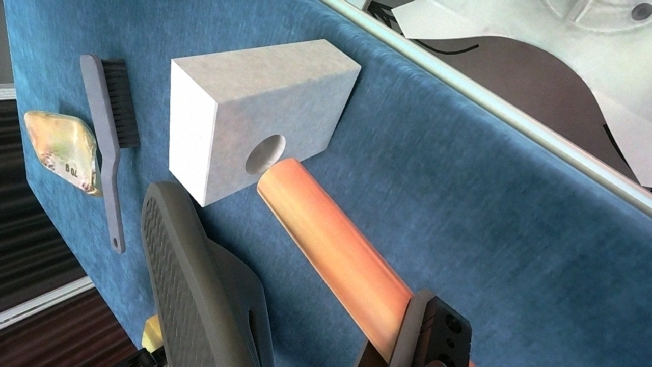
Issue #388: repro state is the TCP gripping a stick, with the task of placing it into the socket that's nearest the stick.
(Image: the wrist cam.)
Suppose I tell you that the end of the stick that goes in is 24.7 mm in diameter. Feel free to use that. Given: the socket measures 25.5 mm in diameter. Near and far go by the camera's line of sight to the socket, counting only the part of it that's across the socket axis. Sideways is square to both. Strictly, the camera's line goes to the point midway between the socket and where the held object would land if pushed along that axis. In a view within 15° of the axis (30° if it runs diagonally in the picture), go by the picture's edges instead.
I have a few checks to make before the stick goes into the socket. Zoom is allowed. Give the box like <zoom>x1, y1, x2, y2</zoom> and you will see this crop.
<zoom>220, 107, 480, 367</zoom>
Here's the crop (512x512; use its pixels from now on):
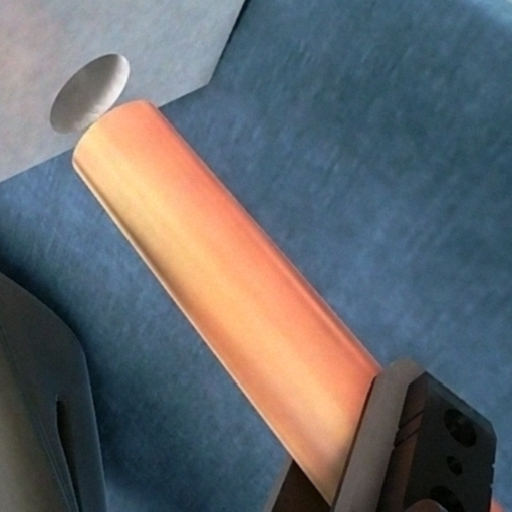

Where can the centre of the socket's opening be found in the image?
(91, 94)

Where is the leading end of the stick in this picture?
(114, 136)

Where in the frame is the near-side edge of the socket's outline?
(72, 76)

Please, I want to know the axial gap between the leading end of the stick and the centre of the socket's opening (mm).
14.1 mm

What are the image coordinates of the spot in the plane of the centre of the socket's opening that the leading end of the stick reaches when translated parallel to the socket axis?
(77, 100)

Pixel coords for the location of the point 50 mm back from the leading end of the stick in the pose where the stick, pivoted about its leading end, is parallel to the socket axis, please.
(262, 281)

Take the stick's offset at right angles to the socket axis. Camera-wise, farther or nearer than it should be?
Nearer

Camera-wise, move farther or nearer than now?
Farther

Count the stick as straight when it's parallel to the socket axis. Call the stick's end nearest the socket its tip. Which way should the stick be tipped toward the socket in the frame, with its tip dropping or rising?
dropping

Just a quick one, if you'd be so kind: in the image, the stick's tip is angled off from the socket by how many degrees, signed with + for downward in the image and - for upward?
-6°

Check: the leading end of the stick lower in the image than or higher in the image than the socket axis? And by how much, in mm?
lower, 3.3 mm

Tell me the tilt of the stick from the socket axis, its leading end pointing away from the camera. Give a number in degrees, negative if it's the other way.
2

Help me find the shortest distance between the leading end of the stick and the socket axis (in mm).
4.5 mm
